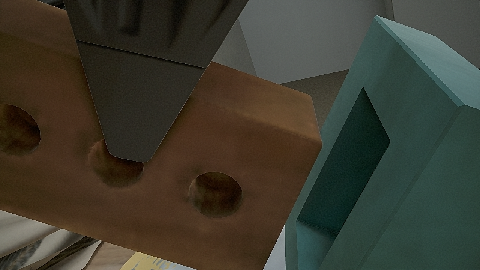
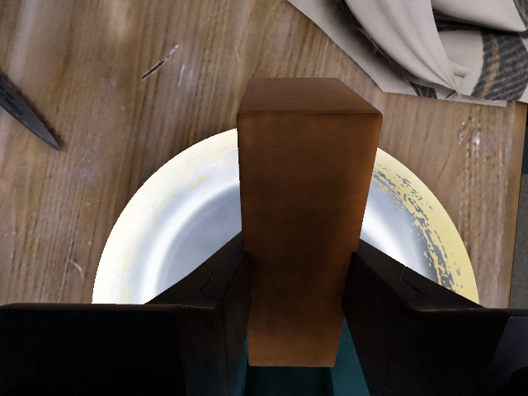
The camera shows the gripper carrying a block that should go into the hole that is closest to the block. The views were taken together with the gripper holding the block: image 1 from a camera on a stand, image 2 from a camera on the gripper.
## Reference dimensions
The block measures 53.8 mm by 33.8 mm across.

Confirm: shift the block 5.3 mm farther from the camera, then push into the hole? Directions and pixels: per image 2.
Not yet. That move goes the wrong way. Move the block 5.3 mm closer to the camera. Then slide it straight in.
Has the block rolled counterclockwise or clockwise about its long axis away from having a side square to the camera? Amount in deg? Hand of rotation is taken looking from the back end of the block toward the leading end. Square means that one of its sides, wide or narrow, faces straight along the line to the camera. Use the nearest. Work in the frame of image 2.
counterclockwise, 6 deg
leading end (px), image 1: [285, 189]
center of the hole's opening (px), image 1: [332, 190]
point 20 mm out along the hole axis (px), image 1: [272, 170]
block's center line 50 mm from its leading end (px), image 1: [131, 139]
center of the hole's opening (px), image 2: [286, 340]
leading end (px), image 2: [287, 311]
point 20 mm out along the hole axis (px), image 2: [288, 311]
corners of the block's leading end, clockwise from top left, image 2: [254, 270], [316, 271], [334, 368], [248, 367]
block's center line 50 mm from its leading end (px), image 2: [292, 224]
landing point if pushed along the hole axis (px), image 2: [286, 330]
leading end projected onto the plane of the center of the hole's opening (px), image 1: [325, 202]
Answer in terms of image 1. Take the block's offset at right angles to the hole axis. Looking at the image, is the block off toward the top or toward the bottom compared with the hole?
It's off toward the bottom of the image.
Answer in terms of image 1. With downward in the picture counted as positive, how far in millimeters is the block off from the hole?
+4.3 mm
